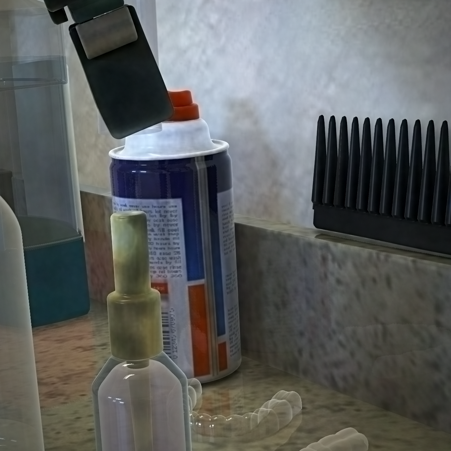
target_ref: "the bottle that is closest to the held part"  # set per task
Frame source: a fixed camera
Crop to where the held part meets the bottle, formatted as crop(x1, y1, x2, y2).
crop(50, 110, 190, 250)
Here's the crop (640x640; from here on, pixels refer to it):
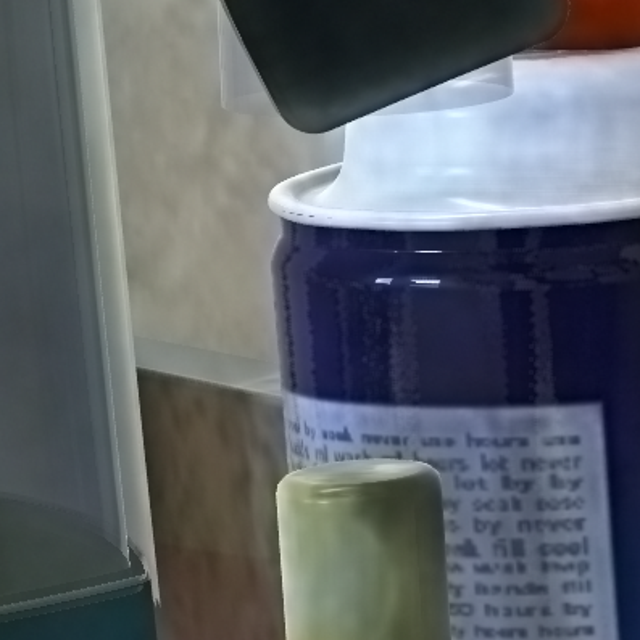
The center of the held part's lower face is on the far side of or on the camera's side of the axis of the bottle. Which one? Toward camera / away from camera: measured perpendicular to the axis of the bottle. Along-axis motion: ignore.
Far side
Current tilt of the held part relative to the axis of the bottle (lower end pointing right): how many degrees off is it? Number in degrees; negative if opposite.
-1
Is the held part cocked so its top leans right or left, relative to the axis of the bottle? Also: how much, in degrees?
Right, 1°
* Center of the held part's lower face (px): (368, 98)
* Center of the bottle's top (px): (357, 471)
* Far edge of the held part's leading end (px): (366, 82)
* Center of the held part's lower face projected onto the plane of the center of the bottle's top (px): (396, 460)
